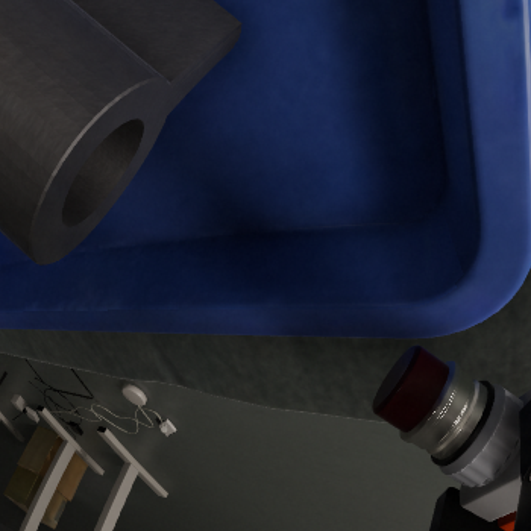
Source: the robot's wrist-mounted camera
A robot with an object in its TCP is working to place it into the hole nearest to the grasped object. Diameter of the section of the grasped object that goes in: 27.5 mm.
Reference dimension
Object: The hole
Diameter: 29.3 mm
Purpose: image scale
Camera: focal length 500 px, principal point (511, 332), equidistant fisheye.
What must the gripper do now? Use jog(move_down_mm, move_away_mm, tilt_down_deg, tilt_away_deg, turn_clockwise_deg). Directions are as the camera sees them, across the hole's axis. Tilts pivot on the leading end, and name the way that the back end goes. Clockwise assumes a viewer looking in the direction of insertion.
jog(2.5, 0.7, -1, 11, 0)
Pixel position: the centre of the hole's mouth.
(103, 173)
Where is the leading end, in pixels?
(393, 376)
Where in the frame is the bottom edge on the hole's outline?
(67, 227)
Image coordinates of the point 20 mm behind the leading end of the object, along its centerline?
(455, 418)
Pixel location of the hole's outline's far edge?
(116, 183)
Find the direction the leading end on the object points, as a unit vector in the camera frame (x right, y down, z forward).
[-0.75, -0.57, -0.32]
